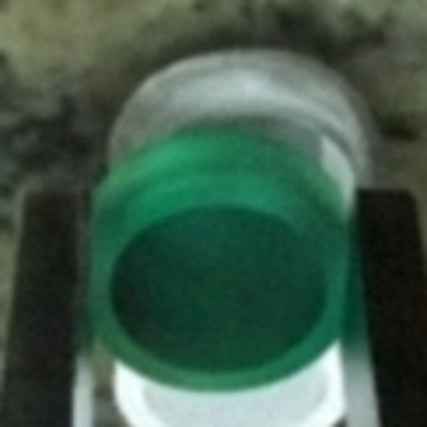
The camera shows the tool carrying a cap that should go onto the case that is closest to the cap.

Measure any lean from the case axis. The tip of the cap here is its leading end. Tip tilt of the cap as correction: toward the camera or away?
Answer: As correction, the tip should be tilted 9° toward the camera.
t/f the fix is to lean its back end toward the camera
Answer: false
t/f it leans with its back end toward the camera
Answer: true
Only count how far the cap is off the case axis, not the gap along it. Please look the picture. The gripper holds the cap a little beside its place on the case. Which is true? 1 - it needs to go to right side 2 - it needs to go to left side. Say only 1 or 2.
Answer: 1
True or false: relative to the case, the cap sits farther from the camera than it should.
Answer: True
